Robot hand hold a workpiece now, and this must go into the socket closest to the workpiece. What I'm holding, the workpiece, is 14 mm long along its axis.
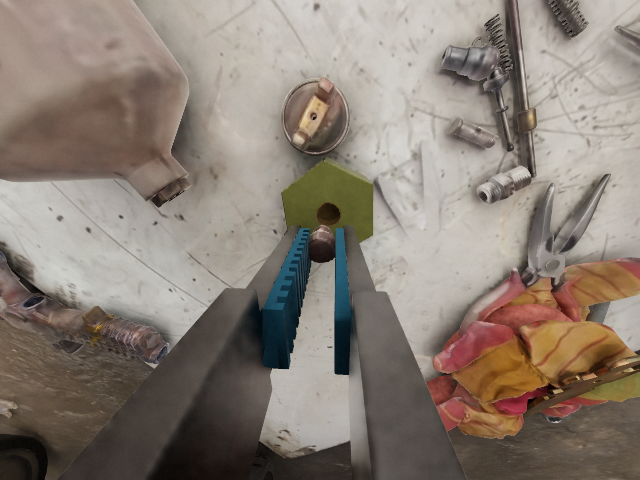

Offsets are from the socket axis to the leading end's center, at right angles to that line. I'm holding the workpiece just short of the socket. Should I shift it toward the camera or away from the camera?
I should shift it away from the camera.
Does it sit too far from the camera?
No.
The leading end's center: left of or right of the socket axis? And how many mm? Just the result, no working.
left, 1.6 mm
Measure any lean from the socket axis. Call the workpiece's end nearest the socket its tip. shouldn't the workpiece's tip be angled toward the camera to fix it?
no
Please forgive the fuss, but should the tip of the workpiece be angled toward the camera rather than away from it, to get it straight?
No
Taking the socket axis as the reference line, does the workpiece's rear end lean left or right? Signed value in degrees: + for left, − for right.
-1.4
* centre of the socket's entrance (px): (328, 214)
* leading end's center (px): (322, 232)
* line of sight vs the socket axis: 17.6°
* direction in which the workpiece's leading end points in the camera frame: [0.06, -0.54, 0.84]
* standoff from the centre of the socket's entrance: 29.9 mm
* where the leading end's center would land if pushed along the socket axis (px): (325, 211)
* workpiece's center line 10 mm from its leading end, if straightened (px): (321, 242)
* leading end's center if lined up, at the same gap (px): (326, 236)
